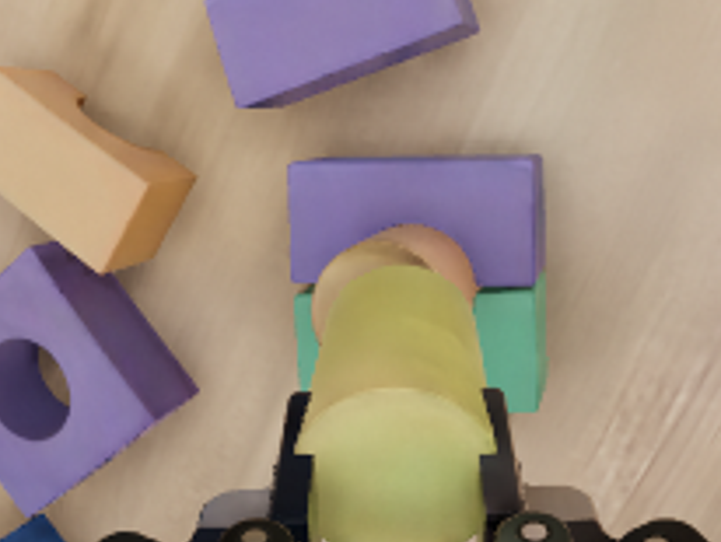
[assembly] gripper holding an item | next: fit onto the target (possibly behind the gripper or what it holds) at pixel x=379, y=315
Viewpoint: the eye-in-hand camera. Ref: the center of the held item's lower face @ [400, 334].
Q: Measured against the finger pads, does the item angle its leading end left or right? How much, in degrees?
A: 0.0 degrees
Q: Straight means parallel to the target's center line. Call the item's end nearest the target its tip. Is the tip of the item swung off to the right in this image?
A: No.
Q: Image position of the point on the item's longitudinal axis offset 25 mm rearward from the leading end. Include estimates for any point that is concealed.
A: [399, 374]
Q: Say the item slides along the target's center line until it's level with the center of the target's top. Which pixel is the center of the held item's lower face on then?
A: [406, 328]
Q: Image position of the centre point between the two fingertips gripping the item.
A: [397, 428]
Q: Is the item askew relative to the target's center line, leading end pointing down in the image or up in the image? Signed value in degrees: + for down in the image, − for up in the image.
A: -8.0
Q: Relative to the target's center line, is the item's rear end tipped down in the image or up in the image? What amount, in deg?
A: 8.0 degrees down
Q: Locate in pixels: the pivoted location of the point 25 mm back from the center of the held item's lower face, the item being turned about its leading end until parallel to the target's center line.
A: [376, 359]
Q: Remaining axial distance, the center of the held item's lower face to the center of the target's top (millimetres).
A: Can't tell exactly from this far: about 0 to 16 mm. A closer look would settle it.
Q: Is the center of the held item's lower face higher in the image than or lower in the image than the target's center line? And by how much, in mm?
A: 3.0 mm lower
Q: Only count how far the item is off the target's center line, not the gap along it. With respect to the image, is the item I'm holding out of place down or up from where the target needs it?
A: down
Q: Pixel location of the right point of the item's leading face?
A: [476, 332]
